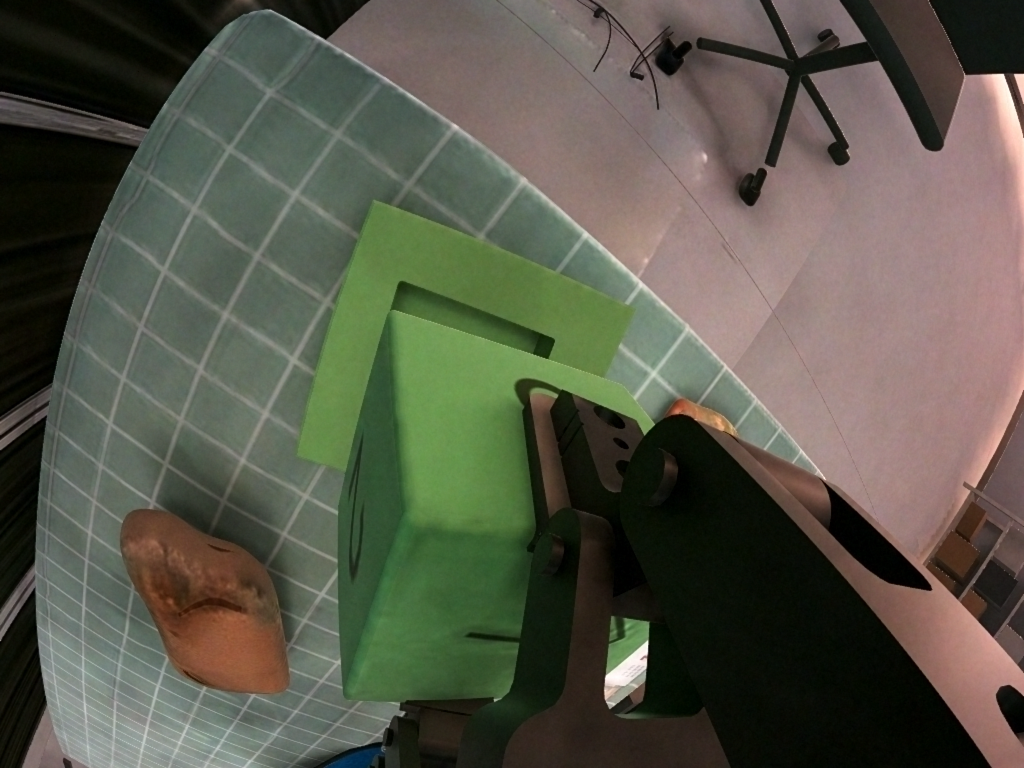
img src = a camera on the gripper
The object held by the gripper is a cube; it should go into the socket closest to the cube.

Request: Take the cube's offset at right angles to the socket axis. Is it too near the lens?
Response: Yes

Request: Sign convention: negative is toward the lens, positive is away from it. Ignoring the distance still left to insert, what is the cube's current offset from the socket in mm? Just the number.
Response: -10

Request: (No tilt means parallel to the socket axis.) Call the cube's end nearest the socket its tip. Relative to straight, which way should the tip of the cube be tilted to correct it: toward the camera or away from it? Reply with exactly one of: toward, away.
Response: away
